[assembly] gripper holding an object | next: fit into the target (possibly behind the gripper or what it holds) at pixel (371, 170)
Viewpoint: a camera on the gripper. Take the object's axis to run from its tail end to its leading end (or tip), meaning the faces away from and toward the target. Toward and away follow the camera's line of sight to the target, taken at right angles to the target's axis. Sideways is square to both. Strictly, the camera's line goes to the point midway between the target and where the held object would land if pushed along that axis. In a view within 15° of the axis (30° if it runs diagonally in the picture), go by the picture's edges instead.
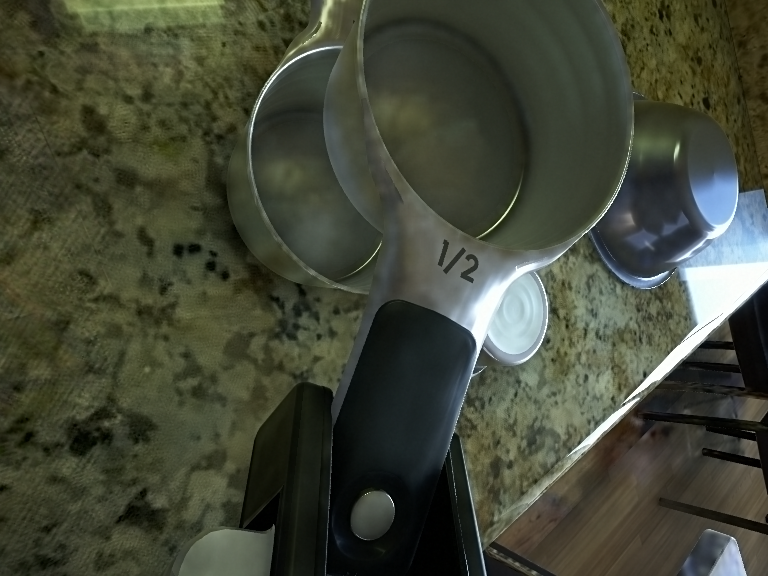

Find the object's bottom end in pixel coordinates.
(434, 137)

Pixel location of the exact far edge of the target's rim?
(450, 130)

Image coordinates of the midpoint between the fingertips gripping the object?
(359, 431)

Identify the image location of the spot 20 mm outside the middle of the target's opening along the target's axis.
(403, 153)

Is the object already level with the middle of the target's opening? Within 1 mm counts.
no

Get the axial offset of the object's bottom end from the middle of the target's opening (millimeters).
37.1 mm

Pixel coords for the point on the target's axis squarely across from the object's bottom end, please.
(437, 136)

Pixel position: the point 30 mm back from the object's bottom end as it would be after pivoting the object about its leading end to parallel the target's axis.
(516, 96)

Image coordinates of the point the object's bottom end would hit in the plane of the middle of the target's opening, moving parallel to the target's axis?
(367, 171)

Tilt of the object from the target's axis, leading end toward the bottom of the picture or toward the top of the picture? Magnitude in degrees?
down, 4 degrees

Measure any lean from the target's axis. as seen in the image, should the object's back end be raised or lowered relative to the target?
it should be lowered.

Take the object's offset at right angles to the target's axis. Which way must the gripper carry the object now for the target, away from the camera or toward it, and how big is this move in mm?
Away from the camera, 1.4 mm.

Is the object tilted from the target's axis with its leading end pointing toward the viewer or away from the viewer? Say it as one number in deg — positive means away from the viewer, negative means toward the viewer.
8

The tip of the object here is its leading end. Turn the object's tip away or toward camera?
toward
